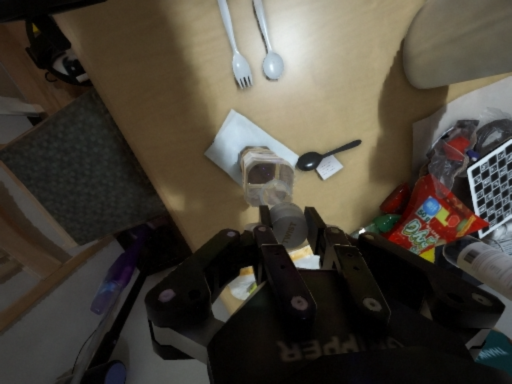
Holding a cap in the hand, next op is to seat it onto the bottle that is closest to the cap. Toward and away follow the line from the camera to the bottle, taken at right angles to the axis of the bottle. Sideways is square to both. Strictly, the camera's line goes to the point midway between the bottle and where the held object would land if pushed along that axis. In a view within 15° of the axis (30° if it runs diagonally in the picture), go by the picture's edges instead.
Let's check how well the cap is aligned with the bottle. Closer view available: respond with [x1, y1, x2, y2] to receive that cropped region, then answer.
[230, 160, 330, 260]
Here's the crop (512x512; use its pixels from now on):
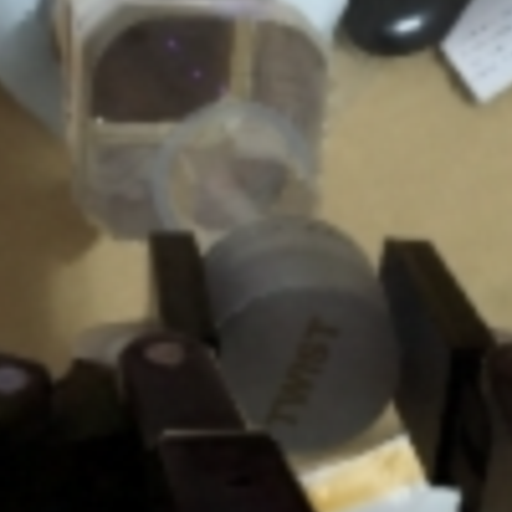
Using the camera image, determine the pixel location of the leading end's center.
[282, 303]
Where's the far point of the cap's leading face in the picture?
[323, 376]
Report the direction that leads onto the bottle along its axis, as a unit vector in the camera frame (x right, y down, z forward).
[-0.11, -0.32, 0.94]
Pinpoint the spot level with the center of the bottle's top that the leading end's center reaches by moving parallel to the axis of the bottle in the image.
[253, 249]
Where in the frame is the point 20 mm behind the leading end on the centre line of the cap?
[302, 369]
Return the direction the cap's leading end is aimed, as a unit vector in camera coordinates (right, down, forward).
[-0.01, -0.36, 0.93]
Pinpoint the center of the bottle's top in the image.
[252, 217]
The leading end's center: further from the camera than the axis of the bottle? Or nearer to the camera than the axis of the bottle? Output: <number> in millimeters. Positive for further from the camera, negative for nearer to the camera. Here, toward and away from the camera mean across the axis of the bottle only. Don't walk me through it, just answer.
5.8
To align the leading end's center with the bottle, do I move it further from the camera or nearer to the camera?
nearer
